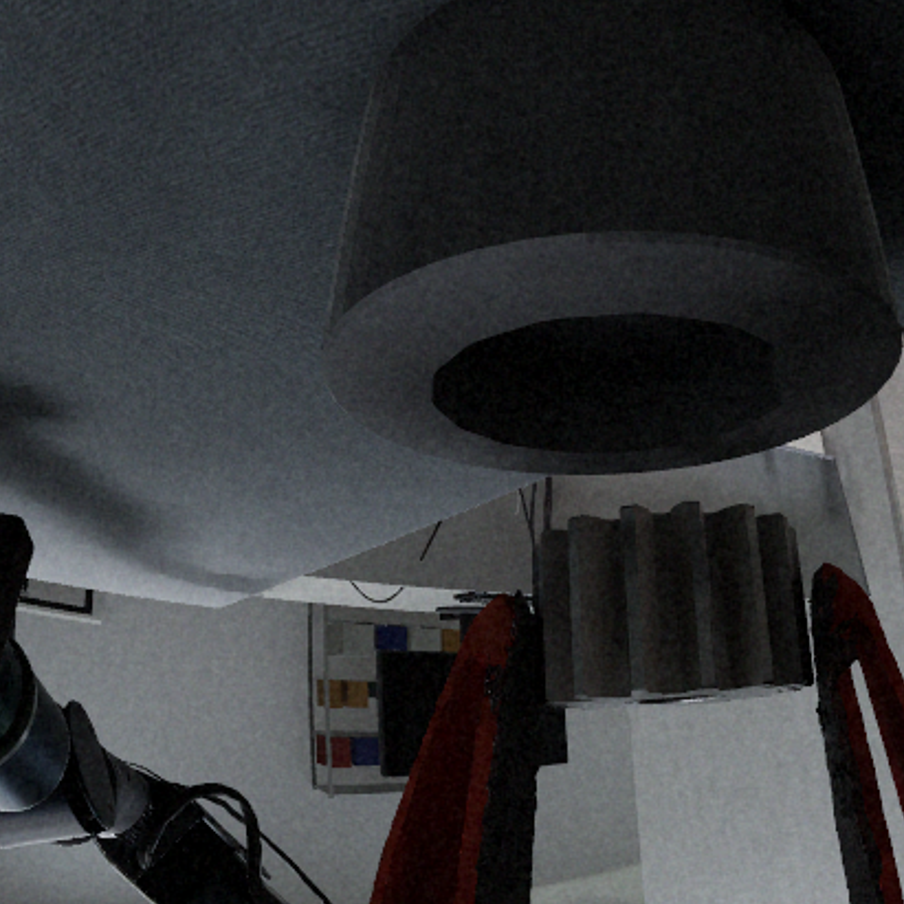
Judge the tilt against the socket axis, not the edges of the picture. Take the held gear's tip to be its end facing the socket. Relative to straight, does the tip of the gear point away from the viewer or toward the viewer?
away
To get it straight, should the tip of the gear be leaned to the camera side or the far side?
Lean it 5° to the camera side.
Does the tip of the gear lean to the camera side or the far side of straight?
It leans to the far side, by 5°.
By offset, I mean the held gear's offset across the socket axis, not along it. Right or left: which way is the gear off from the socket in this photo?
It's off to the right.
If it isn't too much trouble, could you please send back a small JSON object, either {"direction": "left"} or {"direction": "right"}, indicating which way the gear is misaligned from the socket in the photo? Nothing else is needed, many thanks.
{"direction": "right"}
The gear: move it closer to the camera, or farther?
Closer
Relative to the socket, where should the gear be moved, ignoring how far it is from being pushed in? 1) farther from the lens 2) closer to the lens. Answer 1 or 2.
2
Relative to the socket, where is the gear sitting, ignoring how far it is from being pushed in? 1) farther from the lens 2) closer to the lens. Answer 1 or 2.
1
